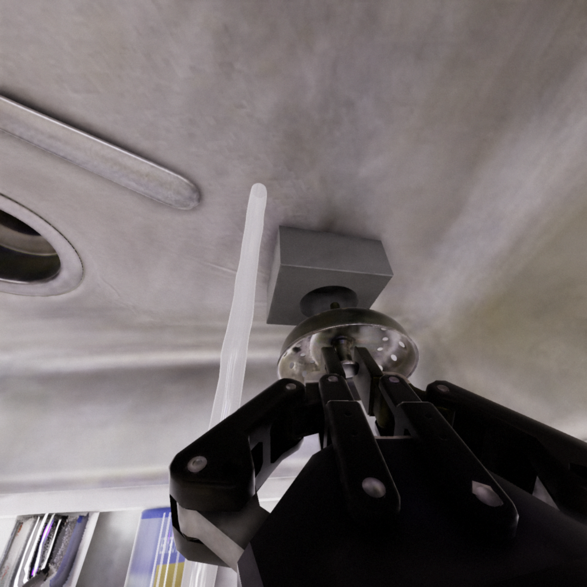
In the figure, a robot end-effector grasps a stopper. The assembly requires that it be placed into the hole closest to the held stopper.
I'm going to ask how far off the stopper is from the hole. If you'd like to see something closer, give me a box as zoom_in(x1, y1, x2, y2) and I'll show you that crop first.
zoom_in(240, 240, 420, 420)
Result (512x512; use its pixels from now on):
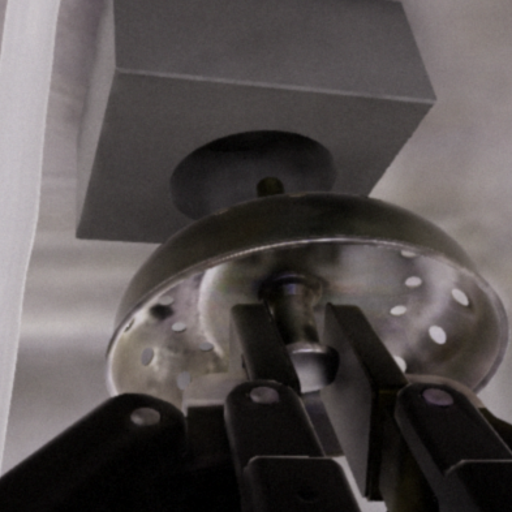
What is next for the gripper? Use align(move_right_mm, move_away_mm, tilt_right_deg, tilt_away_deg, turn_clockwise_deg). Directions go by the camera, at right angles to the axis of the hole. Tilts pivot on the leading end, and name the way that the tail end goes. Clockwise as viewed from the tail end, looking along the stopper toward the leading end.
align(-4.0, -0.3, 0, 10, 0)
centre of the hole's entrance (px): x=252, y=183
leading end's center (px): x=269, y=184
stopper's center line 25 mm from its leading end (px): x=283, y=263
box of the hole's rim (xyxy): [168, 130, 337, 228]
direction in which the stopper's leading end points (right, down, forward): [-0.02, -0.68, 0.73]
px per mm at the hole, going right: 4.1
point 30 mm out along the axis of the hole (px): x=270, y=292
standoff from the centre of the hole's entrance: 1 mm
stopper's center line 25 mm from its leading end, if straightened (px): x=284, y=273
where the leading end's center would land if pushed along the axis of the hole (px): x=268, y=181
